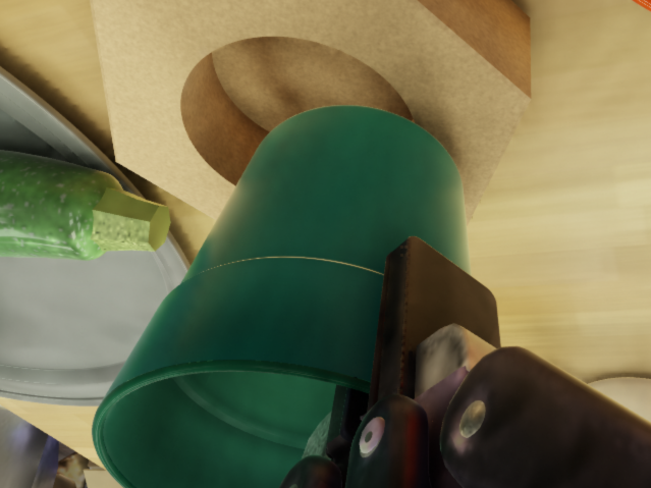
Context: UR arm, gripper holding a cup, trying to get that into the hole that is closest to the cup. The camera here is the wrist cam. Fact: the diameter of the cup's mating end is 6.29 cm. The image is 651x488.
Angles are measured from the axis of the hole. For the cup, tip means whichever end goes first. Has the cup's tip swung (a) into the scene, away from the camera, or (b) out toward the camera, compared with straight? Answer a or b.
a

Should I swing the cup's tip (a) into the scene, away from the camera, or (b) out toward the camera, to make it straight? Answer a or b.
b

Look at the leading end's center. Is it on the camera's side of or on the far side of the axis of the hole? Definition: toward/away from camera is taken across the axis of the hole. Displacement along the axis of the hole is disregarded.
far side

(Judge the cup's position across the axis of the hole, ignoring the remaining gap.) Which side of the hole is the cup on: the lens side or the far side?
the far side
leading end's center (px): [356, 186]
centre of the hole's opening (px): [298, 135]
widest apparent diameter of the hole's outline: 244 px
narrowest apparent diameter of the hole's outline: 166 px
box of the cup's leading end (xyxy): [255, 101, 460, 256]
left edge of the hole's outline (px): [179, 103]
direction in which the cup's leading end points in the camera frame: [0.12, -0.64, 0.76]
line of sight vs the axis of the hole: 47 deg
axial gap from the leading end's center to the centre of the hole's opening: 5.2 mm
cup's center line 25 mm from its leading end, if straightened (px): [340, 260]
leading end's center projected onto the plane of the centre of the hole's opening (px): [359, 172]
